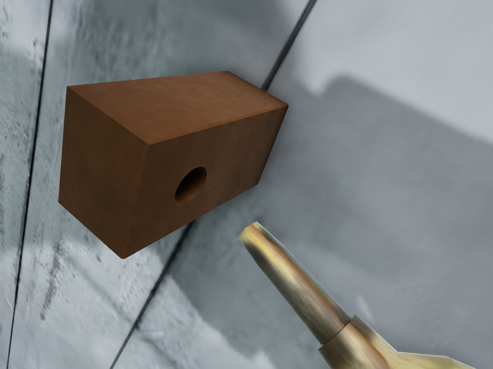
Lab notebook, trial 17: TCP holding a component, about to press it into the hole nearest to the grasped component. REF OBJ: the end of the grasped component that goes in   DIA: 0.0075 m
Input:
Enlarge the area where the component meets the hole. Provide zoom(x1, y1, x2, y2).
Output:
zoom(120, 89, 400, 369)
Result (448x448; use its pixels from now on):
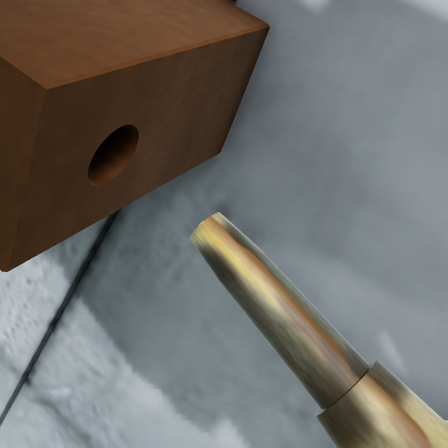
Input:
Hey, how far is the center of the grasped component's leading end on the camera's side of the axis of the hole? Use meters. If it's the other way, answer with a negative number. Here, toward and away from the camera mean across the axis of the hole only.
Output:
-0.0071
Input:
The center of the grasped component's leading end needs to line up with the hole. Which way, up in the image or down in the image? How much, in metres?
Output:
Up, 0.0002 m
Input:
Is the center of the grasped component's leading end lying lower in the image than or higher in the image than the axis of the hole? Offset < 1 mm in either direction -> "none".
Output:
none
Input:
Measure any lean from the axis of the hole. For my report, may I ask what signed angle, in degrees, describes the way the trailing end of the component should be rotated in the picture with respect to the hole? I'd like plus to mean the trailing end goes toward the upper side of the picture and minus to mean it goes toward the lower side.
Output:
+13°
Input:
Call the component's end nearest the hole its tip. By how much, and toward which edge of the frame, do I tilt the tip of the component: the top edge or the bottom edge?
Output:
13° toward the bottom edge
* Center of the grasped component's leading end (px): (201, 221)
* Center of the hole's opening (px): (114, 155)
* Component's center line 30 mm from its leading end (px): (352, 397)
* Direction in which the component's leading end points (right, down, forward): [-0.64, -0.71, 0.31]
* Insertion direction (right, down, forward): [-0.78, -0.53, 0.34]
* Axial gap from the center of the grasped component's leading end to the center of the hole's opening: 0.0137 m
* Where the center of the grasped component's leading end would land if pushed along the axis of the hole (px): (130, 169)
